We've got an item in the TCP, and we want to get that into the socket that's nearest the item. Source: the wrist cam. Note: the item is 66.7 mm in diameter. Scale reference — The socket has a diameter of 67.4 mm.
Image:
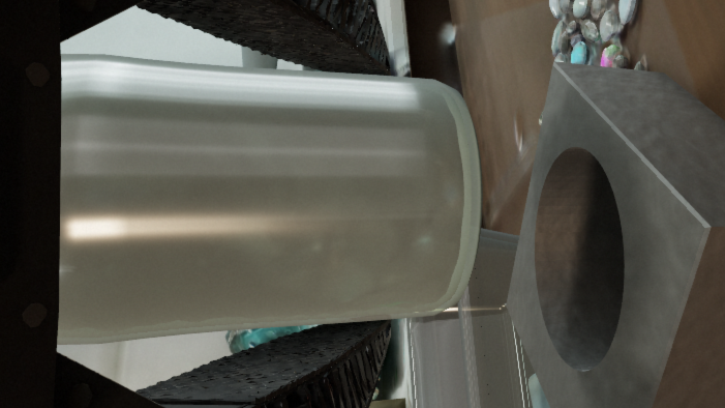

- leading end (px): [453, 196]
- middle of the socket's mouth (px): [573, 257]
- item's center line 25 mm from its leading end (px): [361, 197]
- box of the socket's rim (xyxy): [534, 146, 624, 371]
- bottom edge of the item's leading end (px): [454, 301]
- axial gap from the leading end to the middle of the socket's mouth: 34.0 mm
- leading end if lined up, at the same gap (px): [460, 263]
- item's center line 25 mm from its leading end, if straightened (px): [360, 197]
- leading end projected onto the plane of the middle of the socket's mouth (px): [563, 196]
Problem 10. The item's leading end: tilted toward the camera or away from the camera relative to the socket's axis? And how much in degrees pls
1° away
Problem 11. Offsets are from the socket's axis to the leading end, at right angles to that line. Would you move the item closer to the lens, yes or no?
Yes
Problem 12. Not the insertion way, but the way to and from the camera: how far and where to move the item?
7.0 mm closer to the camera
